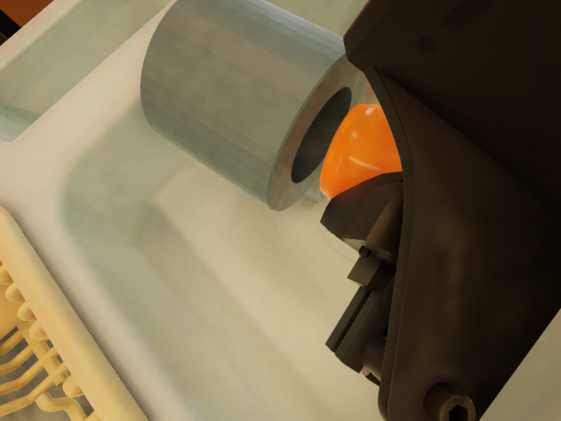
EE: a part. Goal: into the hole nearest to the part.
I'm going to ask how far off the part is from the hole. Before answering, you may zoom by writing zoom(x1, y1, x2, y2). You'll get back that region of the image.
zoom(250, 40, 440, 230)
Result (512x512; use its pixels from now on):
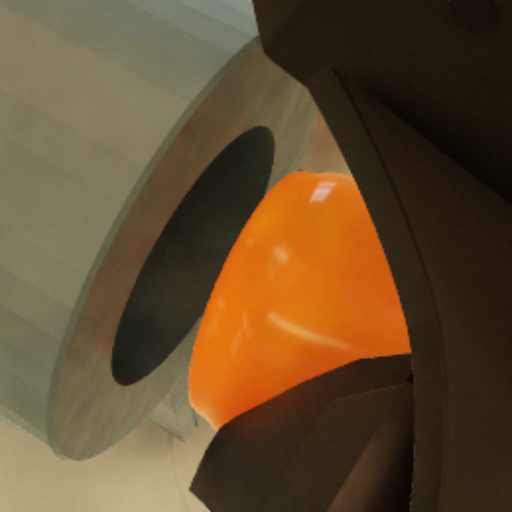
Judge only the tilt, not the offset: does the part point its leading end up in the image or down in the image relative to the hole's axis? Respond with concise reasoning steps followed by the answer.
Leading end at [241, 291]
10 mm back along its center line: [319, 323]
If it were straight, that would be at [314, 333]
The difference has a component of 10.9 px up in the image
At about 8.9 px/mm, that's 10.9 / 8.9 = 1.2 mm
Its tail end leans asin(1.2 / 10) = 7° that way, so its leading end points down in the image
Answer: Down
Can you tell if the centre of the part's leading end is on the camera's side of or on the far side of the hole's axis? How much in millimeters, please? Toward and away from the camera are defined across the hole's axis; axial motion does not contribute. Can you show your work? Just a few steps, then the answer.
Leading end at [241, 291], hole at [195, 261]
Gap along the axis ≈ 7.3 mm
Pushed straight in, it lands at [190, 262]
Its miss has a component of 4.4 px towards the camera
Scale that way ≈ 2.3 px/mm
Offset = 4.4 / 2.3 = 1.9 mm
Answer: Camera's side, 1.9 mm
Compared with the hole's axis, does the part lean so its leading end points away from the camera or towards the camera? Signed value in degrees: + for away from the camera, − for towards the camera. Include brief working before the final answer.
If it were straight, the part would be seen about 77° from end-on
It's seen about 75° from end-on
Its tail end leans 77 - 75 = 2° towards the camera, so its leading end points away from the camera
Answer: 2
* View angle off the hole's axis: 74°
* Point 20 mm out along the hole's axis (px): [338, 343]
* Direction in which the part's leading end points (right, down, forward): [-0.84, -0.42, 0.33]
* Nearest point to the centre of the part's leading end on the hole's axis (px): [246, 291]
